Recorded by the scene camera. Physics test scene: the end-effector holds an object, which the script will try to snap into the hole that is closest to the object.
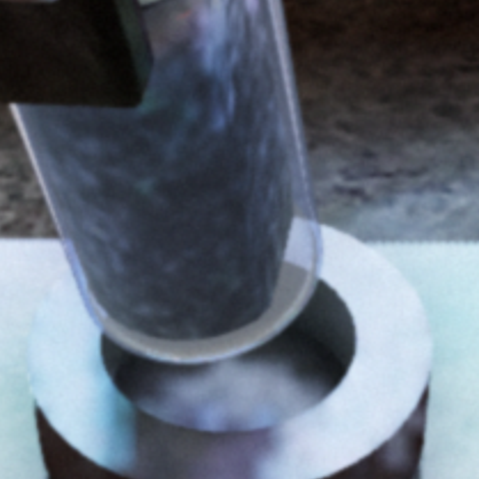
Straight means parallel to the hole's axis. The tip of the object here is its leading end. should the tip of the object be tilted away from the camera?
no

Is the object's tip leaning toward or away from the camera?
It's leaning away from the camera.

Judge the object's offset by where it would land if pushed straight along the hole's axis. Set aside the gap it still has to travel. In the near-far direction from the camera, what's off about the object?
It's too far from the camera.

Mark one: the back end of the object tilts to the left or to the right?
left

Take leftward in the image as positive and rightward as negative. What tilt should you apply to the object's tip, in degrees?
8°

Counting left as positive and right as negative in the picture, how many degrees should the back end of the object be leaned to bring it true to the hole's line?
-8°

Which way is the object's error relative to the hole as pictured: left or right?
Left

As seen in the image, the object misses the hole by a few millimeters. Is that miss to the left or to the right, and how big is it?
To the left, 3.8 mm

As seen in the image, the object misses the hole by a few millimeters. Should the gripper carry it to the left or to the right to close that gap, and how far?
To the right, 3.8 mm
